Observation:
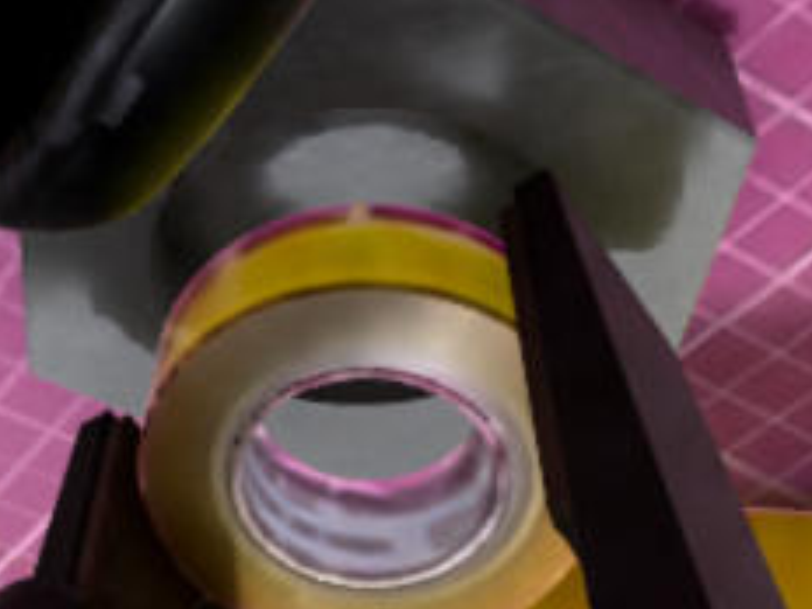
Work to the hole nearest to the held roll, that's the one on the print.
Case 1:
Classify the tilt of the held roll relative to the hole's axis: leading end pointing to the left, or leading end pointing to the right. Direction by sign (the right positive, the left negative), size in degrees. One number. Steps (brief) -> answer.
Leading end at [366, 387]
10 mm back along its center line: [367, 446]
If it were straight, that would be at [369, 464]
The difference has a component of 1.4 px to the left
At about 9.97 px/mm, that's 1.4 / 9.97 = 0.1 mm
Its rear end leans asin(0.1 / 10) = 1° that way, so its leading end points to the right
=> 1
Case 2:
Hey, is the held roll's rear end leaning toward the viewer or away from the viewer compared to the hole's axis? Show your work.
If it were straight, the held roll would be seen about 51° from end-on
It's seen about 35° from end-on
Its rear end leans 51 - 35 = 16° toward the viewer, so its leading end points away from the viewer
=> Toward
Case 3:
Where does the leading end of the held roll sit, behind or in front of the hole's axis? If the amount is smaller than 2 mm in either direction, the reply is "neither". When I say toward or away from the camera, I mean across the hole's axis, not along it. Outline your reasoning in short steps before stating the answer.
Leading end at [366, 387], hole at [360, 270]
Gap along the axis ≈ 13.7 mm
Pushed straight in, it lands at [363, 292]
Its miss has a component of 22.0 px away from the viewer
Scale that way ≈ 6.13 px/mm
Offset = 22.0 / 6.13 = 3.6 mm
=> Behind
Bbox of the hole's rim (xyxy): [147, 107, 577, 405]
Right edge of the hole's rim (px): [578, 264]
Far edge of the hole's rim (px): [365, 405]
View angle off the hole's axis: 46°
